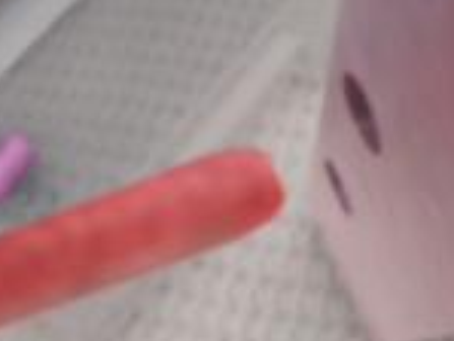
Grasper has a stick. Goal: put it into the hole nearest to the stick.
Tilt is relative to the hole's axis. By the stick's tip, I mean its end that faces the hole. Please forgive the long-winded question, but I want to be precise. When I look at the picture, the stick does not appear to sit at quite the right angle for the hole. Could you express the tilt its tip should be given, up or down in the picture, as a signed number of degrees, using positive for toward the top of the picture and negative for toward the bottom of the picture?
+2°
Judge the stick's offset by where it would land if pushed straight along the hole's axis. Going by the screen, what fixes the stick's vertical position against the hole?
Bring it higher
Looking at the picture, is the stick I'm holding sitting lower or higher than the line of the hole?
lower
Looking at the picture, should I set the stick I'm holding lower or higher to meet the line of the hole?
higher
